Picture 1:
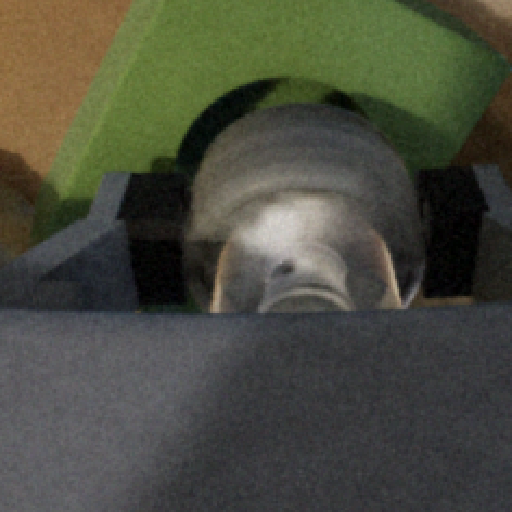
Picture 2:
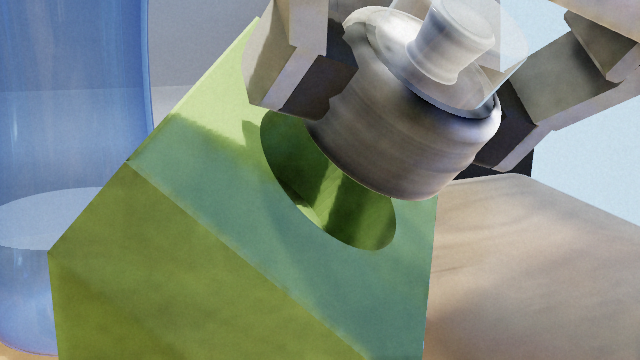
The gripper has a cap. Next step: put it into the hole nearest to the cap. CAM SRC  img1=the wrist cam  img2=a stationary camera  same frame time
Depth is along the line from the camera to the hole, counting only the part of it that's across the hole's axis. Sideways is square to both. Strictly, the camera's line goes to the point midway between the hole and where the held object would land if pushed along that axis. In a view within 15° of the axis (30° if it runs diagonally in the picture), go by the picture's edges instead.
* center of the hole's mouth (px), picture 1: (279,172)
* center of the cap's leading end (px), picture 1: (301,196)
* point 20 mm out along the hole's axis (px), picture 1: (300,228)
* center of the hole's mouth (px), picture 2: (331,174)
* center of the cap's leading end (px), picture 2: (372,135)
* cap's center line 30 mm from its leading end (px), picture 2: (450,36)
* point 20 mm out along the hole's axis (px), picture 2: (390,120)
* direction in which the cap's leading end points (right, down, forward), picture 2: [-0.49, 0.64, 0.59]
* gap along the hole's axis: 13 mm
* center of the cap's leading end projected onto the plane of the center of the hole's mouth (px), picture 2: (334,170)
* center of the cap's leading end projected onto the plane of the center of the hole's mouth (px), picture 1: (288,161)
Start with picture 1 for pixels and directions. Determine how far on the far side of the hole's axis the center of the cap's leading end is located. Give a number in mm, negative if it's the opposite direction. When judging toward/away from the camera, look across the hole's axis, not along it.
-2
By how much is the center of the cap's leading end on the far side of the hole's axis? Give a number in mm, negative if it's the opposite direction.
-2
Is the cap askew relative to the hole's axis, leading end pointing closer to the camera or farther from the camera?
farther
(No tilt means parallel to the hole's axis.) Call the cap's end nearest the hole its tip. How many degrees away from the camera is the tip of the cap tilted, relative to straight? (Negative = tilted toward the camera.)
4°
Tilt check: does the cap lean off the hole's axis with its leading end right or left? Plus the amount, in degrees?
right, 11°
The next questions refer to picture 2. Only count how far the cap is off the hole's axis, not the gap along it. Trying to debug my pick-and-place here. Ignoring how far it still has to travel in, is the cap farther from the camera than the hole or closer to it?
Farther
